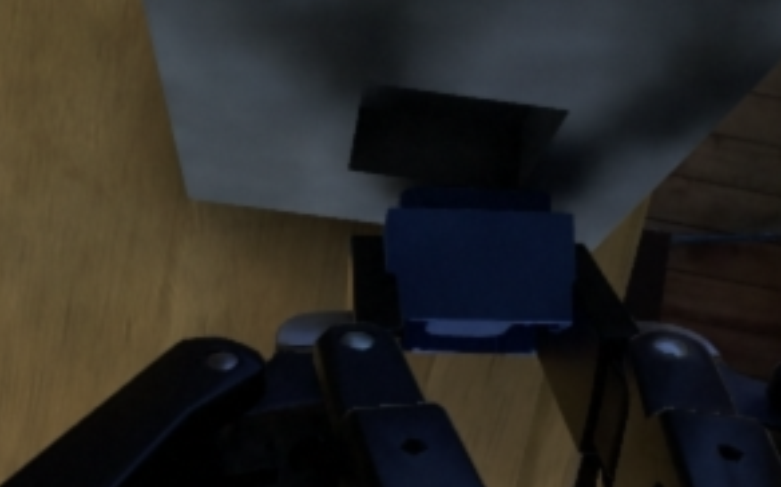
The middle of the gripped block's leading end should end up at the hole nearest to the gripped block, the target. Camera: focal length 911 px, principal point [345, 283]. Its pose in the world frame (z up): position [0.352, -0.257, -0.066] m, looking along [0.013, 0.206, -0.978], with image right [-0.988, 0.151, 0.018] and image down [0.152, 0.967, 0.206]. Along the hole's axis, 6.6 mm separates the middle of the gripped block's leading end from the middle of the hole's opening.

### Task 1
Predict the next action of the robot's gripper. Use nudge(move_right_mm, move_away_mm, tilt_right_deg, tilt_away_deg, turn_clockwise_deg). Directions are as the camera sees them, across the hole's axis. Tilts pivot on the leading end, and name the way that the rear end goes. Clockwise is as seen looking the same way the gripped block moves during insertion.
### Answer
nudge(-4.2, -14.7, -4, -4, 3)

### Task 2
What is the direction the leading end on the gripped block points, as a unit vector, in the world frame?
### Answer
[-0.17, -0.88, -0.44]

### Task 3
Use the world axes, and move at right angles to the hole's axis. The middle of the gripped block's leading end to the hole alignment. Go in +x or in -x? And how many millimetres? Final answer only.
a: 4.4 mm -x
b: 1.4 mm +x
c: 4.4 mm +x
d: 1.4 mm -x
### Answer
c

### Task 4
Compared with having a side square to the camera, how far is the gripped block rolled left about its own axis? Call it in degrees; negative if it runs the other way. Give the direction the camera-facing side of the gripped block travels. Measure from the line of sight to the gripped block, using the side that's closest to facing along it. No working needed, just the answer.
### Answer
-9

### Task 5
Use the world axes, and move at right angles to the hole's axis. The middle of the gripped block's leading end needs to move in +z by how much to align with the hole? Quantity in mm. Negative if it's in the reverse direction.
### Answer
+12.0

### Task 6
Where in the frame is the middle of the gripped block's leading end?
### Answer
[466, 212]

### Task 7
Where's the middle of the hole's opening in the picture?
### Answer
[448, 143]

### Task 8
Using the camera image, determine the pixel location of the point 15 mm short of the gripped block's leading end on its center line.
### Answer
[467, 290]

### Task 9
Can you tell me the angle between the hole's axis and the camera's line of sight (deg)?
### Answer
63 deg

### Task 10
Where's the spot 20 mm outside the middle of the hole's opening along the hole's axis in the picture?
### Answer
[439, 250]

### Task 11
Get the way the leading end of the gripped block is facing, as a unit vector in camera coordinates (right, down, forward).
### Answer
[0.03, -0.97, 0.25]

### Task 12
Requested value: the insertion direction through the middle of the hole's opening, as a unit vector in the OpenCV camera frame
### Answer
[0.11, -0.95, 0.31]

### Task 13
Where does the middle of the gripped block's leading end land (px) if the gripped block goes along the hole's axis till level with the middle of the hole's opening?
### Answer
[469, 180]

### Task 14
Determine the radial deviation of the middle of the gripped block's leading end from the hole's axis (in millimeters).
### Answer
15.3 mm
